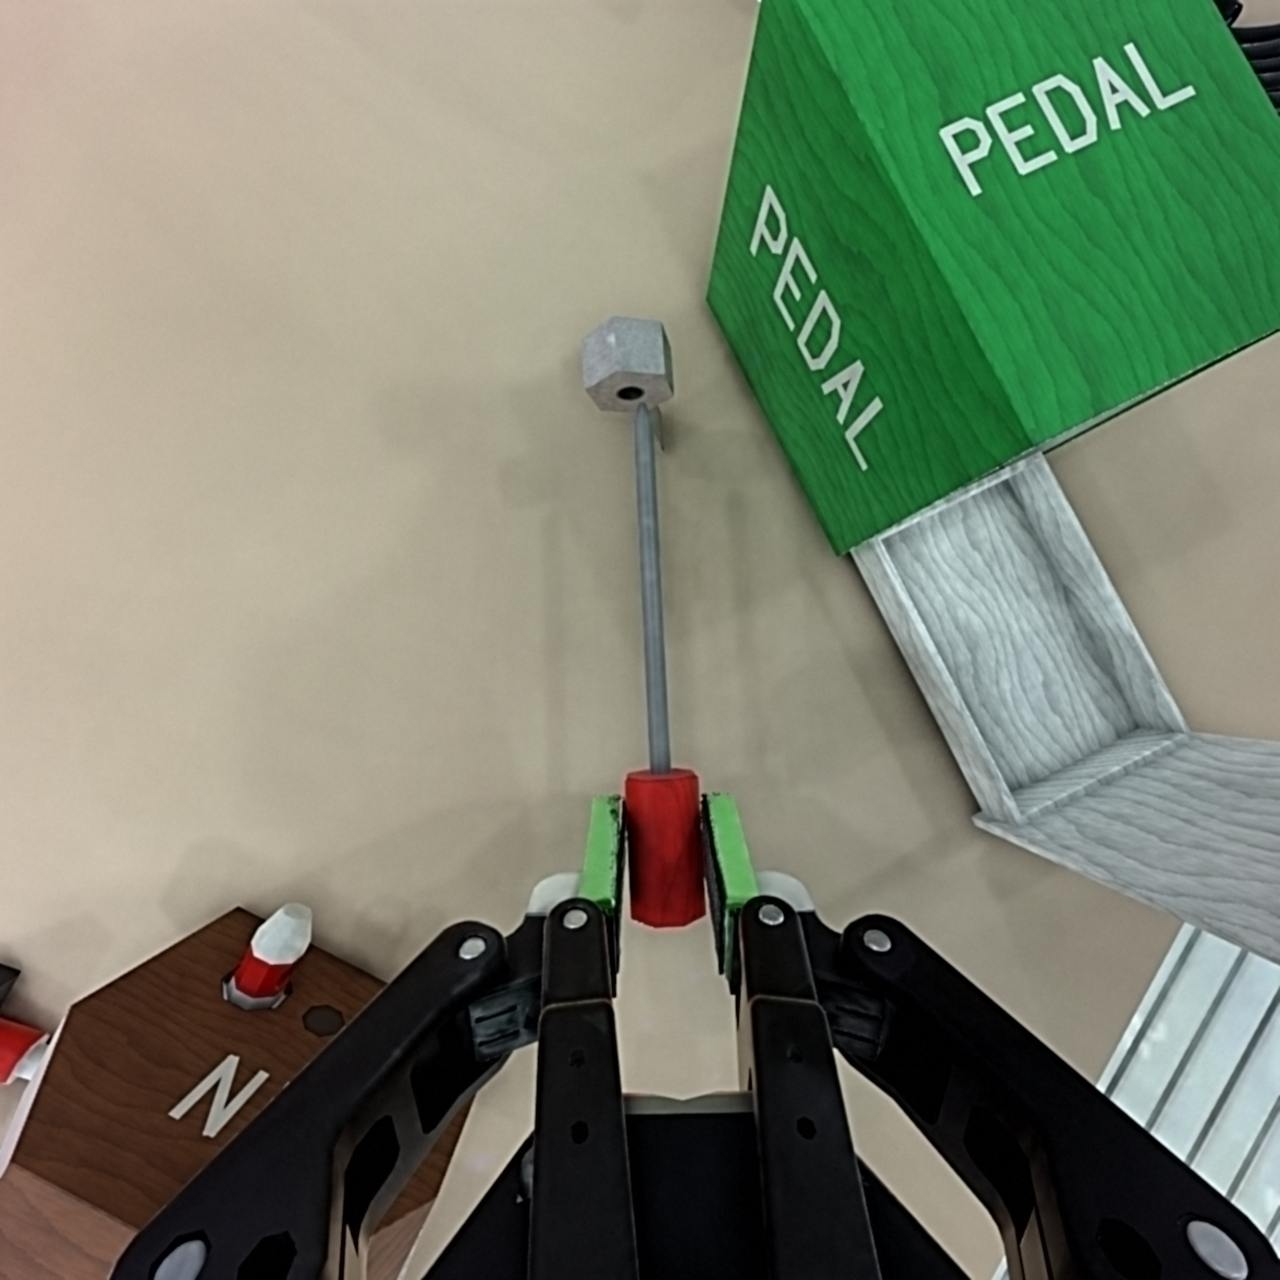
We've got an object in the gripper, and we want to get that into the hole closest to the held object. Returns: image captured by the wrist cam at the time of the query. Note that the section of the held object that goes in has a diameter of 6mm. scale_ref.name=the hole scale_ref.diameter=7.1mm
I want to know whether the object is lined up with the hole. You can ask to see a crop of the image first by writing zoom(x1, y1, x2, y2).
zoom(570, 360, 710, 500)
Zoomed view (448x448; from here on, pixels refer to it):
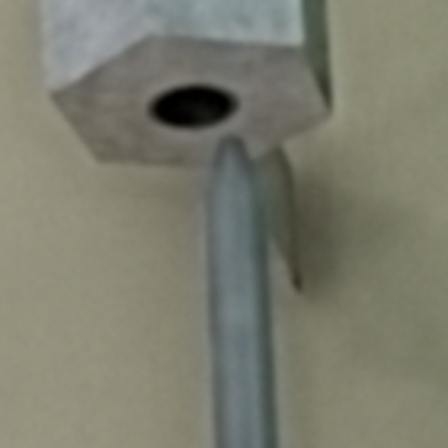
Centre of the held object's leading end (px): x=230, y=139
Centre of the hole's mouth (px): x=193, y=107
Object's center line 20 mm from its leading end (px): x=241, y=351
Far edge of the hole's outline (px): x=194, y=126
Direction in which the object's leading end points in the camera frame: [-0.05, -1.00, 0.08]
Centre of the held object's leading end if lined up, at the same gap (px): x=195, y=142
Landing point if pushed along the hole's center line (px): x=228, y=104
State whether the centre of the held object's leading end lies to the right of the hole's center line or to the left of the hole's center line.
Right
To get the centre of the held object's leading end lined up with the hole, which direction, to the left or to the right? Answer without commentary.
Left
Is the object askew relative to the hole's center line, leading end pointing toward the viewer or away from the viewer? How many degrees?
Away, 2°
